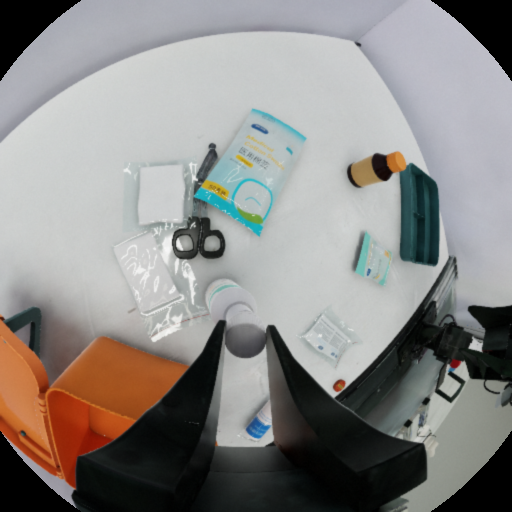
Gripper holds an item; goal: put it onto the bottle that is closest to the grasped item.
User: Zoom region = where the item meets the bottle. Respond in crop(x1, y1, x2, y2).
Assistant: crop(190, 280, 290, 380)
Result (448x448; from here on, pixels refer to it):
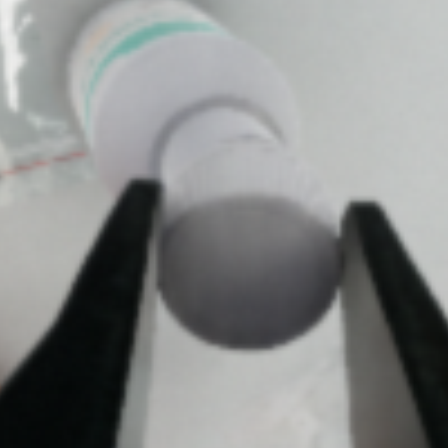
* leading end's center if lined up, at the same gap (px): (269, 226)
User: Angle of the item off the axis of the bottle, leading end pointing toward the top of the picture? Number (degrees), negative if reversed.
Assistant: +1.4
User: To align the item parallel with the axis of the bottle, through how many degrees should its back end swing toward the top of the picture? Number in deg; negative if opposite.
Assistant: +1.4
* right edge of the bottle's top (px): (305, 189)
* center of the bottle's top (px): (244, 196)
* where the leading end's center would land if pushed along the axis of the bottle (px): (223, 190)
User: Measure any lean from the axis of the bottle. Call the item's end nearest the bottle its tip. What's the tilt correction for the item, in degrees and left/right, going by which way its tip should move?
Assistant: 14.7° left
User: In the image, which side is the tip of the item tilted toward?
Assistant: Right
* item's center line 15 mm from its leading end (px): (248, 260)
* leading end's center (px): (246, 220)
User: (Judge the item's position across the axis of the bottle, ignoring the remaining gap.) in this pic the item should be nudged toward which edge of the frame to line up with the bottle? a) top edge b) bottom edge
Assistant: b
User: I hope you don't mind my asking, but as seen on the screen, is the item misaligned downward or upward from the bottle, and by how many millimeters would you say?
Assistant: Upward, 1.6 mm
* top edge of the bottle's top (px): (243, 135)
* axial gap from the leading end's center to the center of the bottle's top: 14.9 mm
